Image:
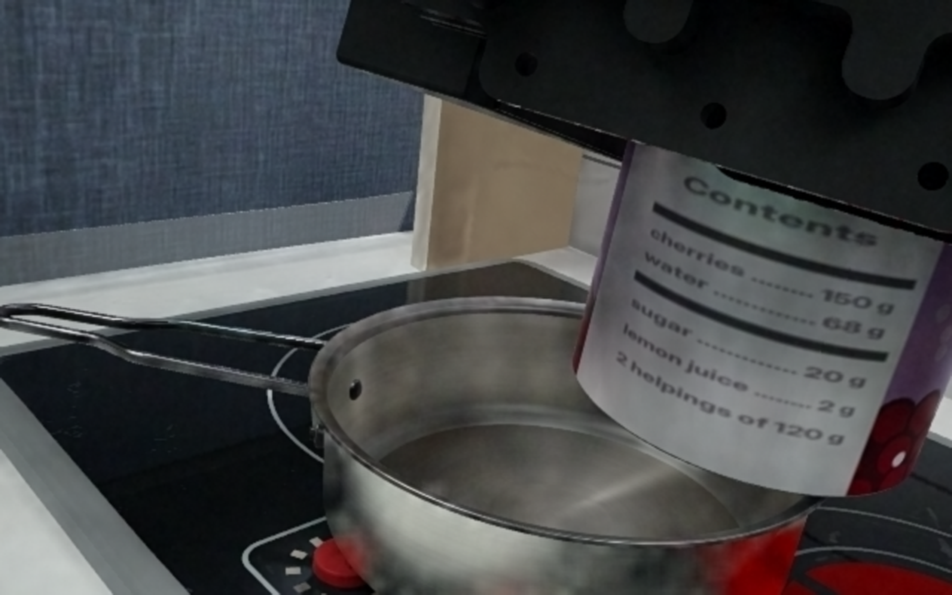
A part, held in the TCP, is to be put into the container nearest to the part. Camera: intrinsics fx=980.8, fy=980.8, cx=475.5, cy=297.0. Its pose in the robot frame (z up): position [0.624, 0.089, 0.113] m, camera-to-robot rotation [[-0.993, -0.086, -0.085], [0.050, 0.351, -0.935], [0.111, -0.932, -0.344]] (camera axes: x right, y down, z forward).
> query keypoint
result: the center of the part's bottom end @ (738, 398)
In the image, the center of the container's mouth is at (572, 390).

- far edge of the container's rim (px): (603, 310)
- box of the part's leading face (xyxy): [571, 324, 913, 498]
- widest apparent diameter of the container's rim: 512 px
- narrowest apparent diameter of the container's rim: 219 px
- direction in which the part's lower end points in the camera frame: [-0.19, 0.91, 0.37]
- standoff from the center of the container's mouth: 2.8 mm
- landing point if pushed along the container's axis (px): (735, 412)
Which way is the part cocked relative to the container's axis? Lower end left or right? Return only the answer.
left
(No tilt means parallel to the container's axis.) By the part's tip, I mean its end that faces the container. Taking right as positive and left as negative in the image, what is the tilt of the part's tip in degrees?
-5°
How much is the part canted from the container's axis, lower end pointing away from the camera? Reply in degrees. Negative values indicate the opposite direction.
1
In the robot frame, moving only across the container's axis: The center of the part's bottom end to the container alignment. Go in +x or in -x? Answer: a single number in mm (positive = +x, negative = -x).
30.6
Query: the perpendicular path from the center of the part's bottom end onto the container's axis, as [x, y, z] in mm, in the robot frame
[30.6, -3.8, 0.0]
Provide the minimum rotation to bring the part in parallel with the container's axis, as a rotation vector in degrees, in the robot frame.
[2, 4, 0]
